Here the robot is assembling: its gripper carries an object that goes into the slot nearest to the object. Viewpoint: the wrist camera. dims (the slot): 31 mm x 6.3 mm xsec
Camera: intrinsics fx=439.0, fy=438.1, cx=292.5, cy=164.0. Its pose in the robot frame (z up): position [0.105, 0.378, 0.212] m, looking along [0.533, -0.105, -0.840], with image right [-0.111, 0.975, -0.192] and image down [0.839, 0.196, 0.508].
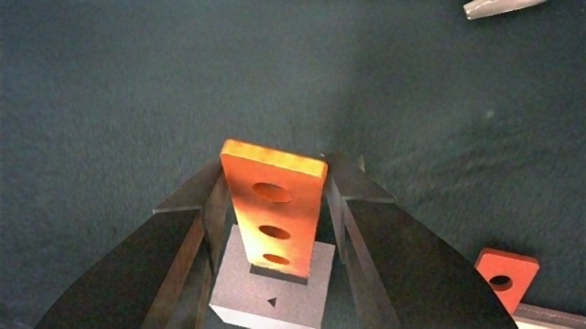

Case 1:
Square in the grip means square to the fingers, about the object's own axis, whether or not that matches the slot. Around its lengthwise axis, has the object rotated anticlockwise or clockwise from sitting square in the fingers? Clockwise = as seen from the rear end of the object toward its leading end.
clockwise
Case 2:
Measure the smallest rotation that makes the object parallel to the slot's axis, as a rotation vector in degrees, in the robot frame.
[0, 0, 1]
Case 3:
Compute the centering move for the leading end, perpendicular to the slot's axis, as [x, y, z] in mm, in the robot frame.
[-0.1, -0.5, -0.2]
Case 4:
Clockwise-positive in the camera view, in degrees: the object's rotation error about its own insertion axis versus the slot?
2°
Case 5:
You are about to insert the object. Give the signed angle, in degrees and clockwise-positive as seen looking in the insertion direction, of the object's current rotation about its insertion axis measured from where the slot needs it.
+2°
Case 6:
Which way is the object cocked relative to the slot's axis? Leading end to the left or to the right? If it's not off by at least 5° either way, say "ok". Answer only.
ok
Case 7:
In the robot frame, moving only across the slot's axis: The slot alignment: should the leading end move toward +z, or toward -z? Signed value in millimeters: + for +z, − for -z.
-0.2
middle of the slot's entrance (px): [279, 273]
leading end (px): [279, 265]
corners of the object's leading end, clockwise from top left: [252, 253], [309, 268], [306, 278], [249, 262]
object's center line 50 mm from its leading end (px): [277, 230]
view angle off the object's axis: 15°
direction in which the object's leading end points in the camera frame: [-0.02, 0.48, 0.88]
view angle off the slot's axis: 14°
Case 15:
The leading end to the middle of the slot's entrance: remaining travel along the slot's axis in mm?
Hard to tell from nearly end-on: about 2 to 27 mm. A side view would settle it.
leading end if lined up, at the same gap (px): [278, 264]
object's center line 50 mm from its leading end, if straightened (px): [275, 231]
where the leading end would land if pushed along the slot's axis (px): [280, 274]
